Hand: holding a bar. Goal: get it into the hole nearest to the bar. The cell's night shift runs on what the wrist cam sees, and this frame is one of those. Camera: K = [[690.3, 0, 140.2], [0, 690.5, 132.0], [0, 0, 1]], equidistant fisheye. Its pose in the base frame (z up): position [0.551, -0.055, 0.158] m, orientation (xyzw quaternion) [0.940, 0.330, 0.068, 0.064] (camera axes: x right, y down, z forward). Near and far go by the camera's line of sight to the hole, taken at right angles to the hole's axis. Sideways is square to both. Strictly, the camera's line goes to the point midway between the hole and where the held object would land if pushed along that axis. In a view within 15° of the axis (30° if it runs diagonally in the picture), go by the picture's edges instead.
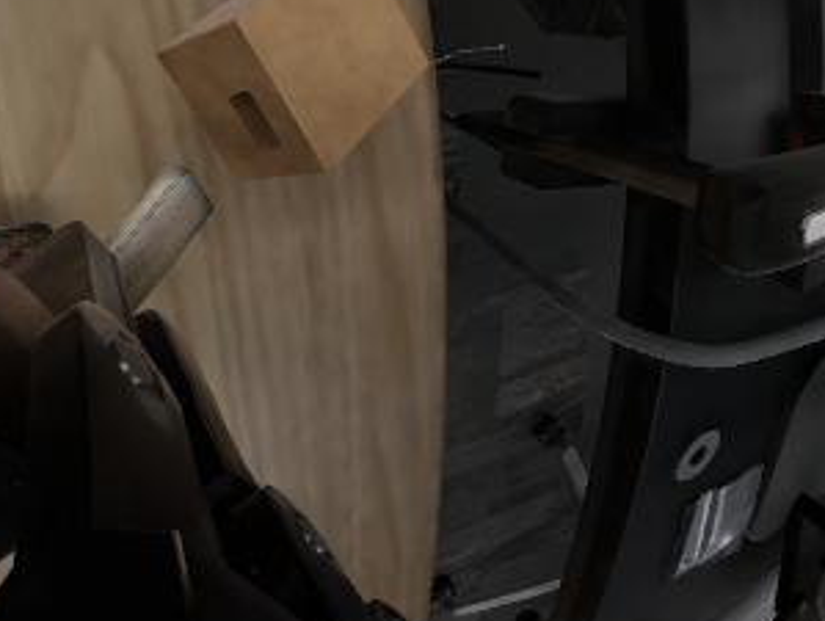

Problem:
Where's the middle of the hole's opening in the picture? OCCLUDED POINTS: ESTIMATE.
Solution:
(254, 121)

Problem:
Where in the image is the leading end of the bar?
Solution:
(191, 186)

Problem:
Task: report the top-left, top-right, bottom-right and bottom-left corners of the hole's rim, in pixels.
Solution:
(226, 96), (248, 90), (283, 147), (260, 150)

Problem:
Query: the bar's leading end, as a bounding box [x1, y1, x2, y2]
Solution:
[165, 163, 217, 208]

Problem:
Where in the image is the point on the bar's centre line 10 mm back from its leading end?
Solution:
(152, 235)

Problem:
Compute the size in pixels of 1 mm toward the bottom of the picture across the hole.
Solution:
6.9

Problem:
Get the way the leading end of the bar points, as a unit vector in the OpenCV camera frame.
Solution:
[0.59, -0.67, 0.45]

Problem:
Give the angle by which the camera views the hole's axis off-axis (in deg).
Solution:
57°

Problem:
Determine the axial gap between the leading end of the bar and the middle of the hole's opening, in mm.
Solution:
9.9 mm

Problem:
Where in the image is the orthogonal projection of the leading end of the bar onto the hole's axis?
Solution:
(209, 161)

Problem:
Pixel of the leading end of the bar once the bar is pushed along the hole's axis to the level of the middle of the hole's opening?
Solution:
(234, 148)

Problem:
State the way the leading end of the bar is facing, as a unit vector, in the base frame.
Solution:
[0.12, 0.86, -0.50]

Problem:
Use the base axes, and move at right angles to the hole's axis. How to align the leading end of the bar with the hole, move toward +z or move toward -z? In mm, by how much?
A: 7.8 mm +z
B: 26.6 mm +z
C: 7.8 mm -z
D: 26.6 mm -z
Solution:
A

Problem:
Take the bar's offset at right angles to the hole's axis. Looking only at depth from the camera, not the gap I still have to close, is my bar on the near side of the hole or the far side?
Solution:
It's on the far side.

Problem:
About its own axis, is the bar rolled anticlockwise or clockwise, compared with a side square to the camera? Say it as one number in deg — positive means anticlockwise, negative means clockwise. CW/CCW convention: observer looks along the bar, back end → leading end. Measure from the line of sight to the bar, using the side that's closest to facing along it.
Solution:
-34

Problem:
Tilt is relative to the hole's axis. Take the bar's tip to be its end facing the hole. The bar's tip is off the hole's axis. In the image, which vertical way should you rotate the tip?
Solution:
Down

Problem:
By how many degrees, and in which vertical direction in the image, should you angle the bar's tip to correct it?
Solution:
9° down

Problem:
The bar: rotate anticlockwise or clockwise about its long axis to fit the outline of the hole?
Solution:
anticlockwise

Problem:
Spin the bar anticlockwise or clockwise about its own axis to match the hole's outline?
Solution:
anticlockwise

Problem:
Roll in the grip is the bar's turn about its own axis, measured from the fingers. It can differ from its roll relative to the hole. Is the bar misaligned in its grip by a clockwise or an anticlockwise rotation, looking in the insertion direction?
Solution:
Clockwise

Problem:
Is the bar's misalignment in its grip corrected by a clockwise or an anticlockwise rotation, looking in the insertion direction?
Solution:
Anticlockwise

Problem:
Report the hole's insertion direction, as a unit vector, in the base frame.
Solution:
[0.28, 0.85, -0.45]
